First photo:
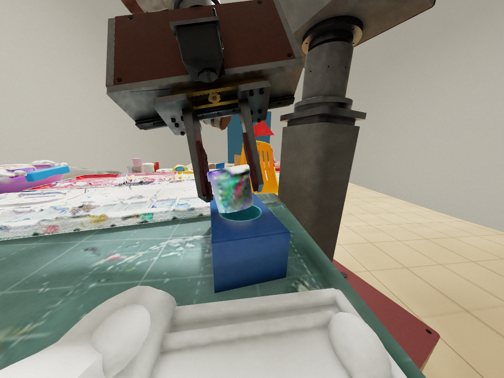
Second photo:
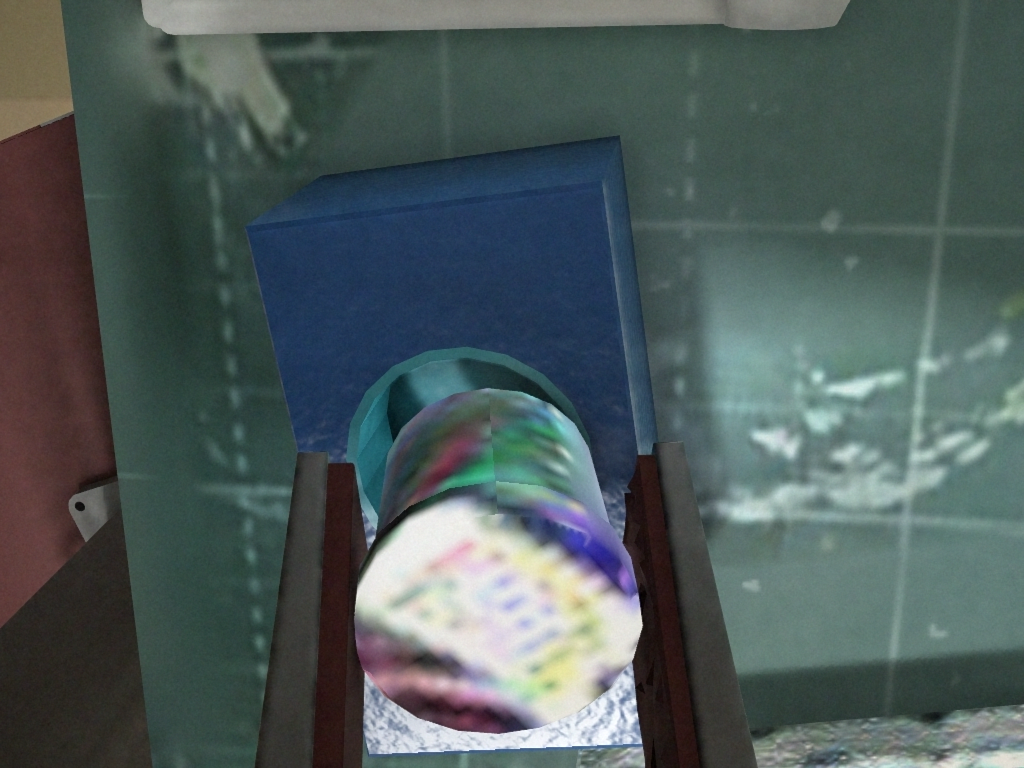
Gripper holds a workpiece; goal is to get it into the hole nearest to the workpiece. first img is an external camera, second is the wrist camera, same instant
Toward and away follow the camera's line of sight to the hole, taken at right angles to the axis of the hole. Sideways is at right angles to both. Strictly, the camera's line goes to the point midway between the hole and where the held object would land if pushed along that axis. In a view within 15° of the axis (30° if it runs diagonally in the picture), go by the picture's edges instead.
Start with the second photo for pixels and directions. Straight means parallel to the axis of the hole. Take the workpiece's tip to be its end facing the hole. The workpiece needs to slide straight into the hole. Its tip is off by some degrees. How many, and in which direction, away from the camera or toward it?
6 degrees, toward the camera.

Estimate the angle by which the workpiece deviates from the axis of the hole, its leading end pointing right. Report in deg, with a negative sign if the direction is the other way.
-14

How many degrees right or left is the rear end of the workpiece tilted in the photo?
14° right.

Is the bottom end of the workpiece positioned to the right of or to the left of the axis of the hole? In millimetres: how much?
right, 3.1 mm

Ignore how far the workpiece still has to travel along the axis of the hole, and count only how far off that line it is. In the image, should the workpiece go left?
Yes

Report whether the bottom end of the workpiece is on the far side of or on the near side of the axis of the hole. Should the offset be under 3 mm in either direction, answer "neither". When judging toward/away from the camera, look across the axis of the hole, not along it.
neither

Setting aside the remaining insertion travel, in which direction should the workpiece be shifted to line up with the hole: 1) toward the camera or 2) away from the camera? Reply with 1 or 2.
2
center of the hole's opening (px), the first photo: [240, 211]
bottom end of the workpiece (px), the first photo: [236, 207]
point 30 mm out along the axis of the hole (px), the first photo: [240, 174]
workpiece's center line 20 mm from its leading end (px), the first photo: [230, 182]
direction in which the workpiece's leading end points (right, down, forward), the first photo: [0.19, 0.97, 0.12]
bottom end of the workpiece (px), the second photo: [488, 477]
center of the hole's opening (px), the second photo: [468, 466]
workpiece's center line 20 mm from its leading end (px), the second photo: [494, 573]
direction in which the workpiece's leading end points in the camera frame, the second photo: [-0.05, -0.51, 0.86]
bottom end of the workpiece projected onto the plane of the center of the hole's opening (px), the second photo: [493, 465]
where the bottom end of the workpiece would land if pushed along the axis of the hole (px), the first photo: [236, 211]

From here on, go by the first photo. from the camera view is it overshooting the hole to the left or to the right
to the left

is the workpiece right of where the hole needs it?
no

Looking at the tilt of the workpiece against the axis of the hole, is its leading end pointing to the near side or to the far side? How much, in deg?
near side, 10°
